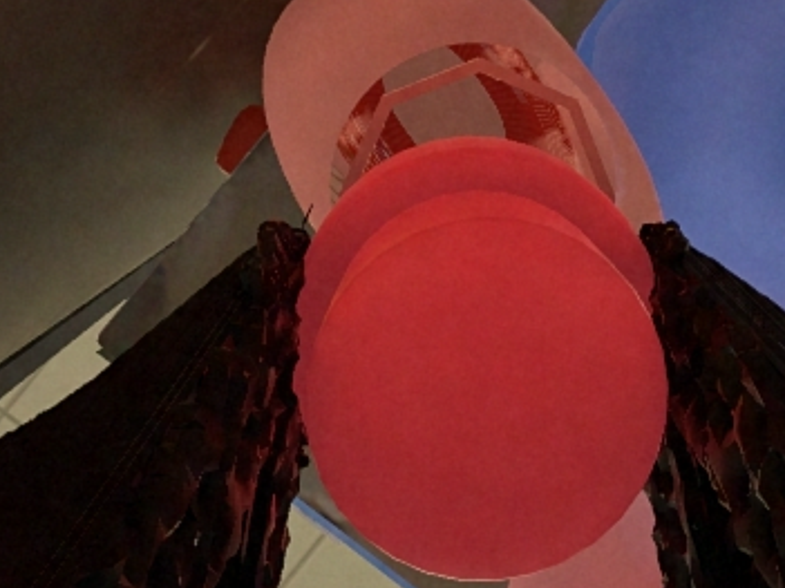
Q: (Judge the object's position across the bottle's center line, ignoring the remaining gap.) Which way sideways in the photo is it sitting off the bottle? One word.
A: left

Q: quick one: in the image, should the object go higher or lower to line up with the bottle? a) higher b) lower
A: a

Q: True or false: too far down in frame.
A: True
